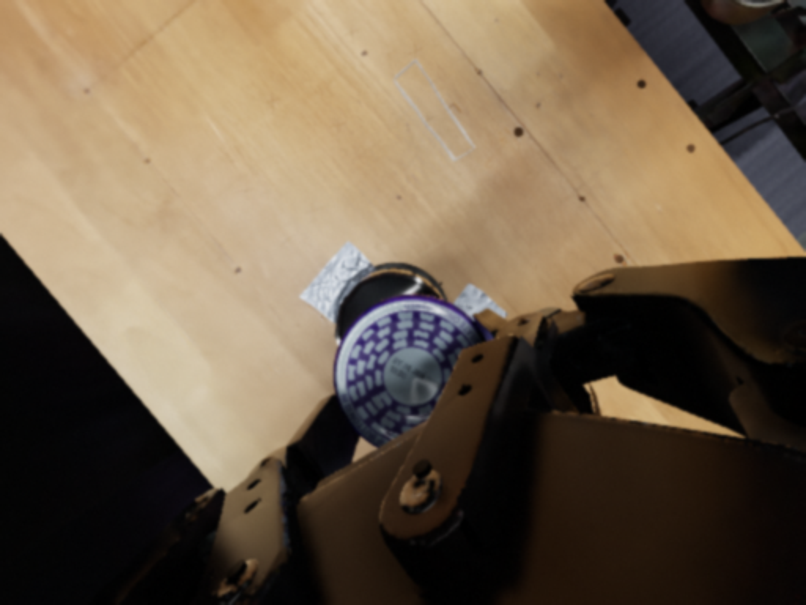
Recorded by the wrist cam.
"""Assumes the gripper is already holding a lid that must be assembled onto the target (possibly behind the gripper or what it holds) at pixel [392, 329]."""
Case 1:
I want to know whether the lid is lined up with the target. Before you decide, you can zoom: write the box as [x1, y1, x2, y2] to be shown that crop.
[250, 250, 540, 540]
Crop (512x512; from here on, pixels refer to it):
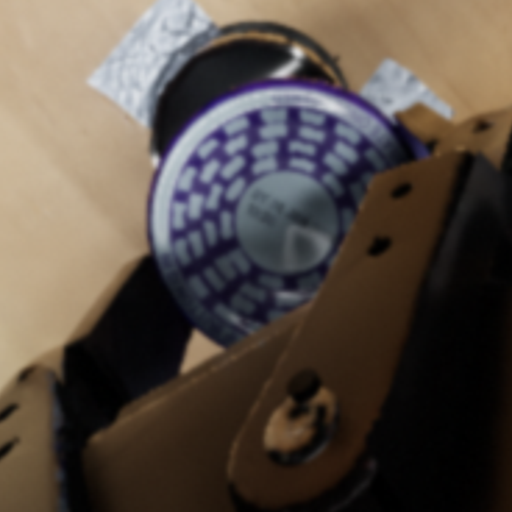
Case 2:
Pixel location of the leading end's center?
(288, 214)
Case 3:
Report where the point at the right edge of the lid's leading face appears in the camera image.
(430, 218)
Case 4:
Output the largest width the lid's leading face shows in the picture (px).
279 px
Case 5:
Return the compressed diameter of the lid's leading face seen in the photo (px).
271 px
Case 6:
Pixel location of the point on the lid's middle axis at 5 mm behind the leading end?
(287, 220)
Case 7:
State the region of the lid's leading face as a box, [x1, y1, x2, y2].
[153, 76, 430, 351]
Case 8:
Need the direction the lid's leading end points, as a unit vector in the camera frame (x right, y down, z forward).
[0.09, -0.02, 1.00]
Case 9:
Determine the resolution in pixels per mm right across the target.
3.4
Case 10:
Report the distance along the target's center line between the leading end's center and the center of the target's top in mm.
Unclear when looking along the axis: about 25 to 42 mm. A look from the side would help.
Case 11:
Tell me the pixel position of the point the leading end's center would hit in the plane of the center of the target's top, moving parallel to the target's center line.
(283, 193)
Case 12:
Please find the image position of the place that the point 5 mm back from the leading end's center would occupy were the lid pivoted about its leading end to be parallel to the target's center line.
(289, 219)
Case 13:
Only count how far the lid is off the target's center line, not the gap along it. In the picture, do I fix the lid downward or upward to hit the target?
Fix it upward in the picture.
